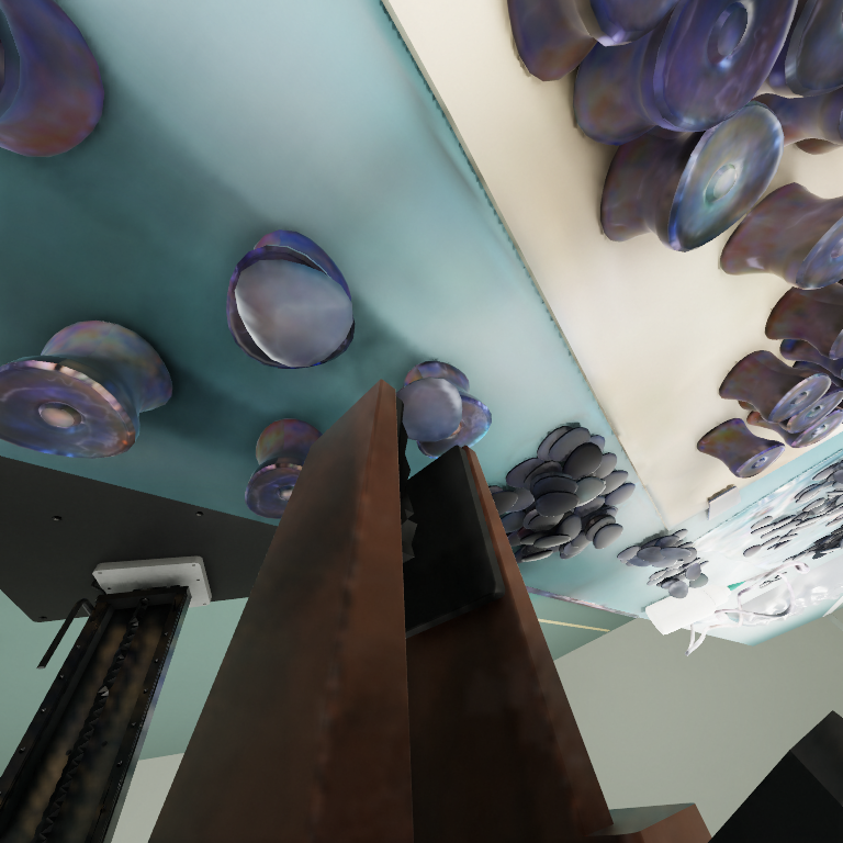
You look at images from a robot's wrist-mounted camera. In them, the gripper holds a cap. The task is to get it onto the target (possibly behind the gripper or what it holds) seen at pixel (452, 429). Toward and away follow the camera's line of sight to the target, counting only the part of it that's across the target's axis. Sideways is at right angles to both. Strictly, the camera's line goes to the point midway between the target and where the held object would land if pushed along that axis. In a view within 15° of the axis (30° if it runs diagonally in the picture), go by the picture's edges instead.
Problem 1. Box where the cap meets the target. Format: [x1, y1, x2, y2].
[290, 260, 610, 580]
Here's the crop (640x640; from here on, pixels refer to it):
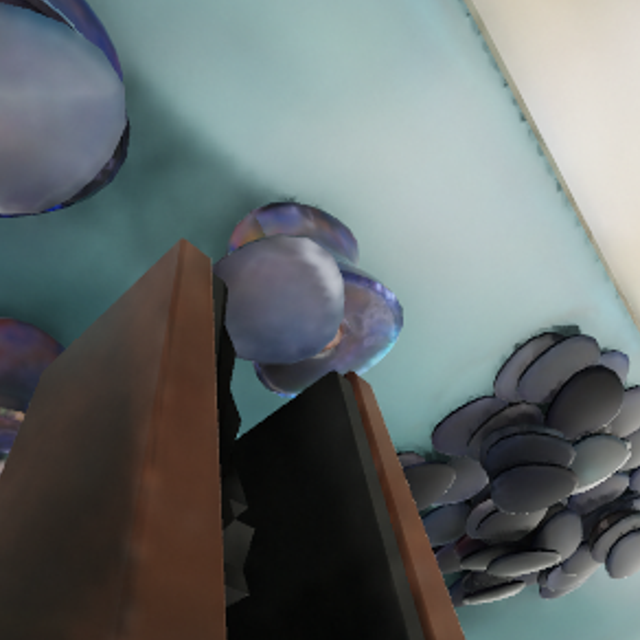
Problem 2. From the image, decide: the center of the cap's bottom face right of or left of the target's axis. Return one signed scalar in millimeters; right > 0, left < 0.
-4.6
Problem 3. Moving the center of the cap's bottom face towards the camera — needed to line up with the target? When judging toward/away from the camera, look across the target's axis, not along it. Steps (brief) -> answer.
Leading end at x=269, y=302, target at x=325, y=339
Gap along the axis ≈ 2.5 mm
Pushed straight on, it lands at x=264, y=291
Its miss has a component of 70.0 px towards the camera
Scale that way ≈ 5.56 px/mm
Offset = 70.0 / 5.56 = 12.6 mm
=> No
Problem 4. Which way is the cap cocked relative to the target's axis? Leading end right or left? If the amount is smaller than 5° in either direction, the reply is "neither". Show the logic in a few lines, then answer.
Leading end at x=269, y=302
10 mm back along its center line: x=277, y=356
If it were straight, that would be at x=291, y=353
The difference has a component of 13.7 px left
At about 8.81 px/mm, that's 13.7 / 8.81 = 1.6 mm
Its back end leans asin(1.6 / 10) = 9° that way, so its leading end points right
=> Right
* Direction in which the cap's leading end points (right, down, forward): [-0.08, -0.64, 0.77]
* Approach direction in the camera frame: [-0.24, -0.60, 0.76]
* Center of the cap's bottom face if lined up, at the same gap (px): x=331, y=351
